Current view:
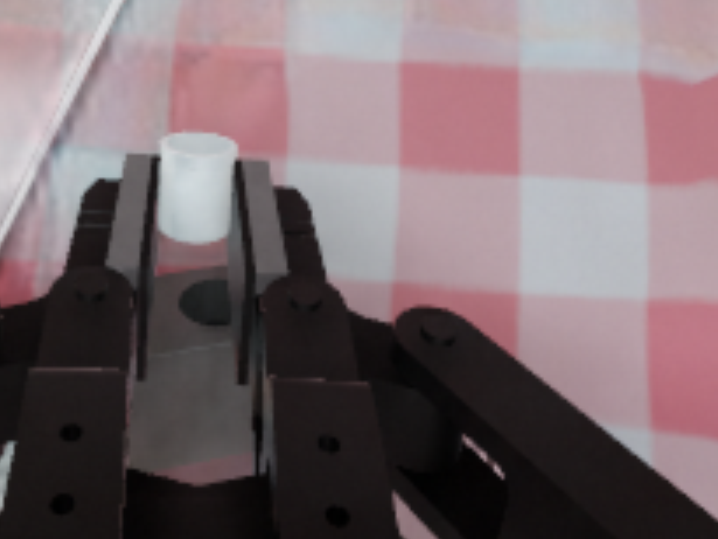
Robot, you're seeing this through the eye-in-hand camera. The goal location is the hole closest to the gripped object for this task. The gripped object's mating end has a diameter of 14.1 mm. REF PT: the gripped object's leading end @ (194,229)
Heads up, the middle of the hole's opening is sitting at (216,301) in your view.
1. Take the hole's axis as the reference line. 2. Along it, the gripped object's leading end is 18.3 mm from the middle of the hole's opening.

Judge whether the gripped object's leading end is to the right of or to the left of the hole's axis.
left
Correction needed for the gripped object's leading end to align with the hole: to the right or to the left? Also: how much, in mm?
right, 3.9 mm
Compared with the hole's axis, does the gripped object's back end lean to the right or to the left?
right
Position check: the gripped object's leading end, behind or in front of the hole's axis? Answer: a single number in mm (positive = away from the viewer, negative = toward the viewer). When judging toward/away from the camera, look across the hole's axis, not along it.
-2.4
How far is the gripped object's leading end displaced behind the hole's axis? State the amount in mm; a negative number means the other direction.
-2.4
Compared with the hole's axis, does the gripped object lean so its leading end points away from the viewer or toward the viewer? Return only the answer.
toward
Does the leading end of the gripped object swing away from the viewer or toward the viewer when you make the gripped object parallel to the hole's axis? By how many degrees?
away, 8°
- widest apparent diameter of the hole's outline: 76 px
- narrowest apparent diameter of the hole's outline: 47 px
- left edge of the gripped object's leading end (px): (158,228)
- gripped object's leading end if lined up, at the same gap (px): (213,222)
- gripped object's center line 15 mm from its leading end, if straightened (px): (190,160)
